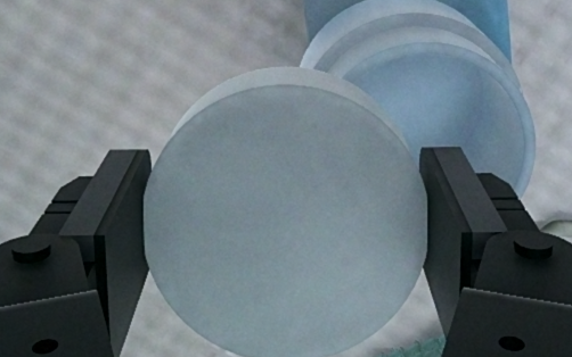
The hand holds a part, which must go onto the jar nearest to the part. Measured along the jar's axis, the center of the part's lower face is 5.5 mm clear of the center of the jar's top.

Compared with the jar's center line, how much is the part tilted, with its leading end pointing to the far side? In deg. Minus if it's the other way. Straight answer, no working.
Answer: 4
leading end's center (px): [286, 192]
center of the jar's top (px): [424, 152]
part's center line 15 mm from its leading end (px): [285, 221]
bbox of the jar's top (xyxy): [313, 44, 535, 255]
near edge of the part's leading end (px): [257, 68]
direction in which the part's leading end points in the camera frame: [0.02, -0.11, 0.99]
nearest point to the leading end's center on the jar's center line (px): [429, 162]
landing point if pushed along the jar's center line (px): [286, 181]
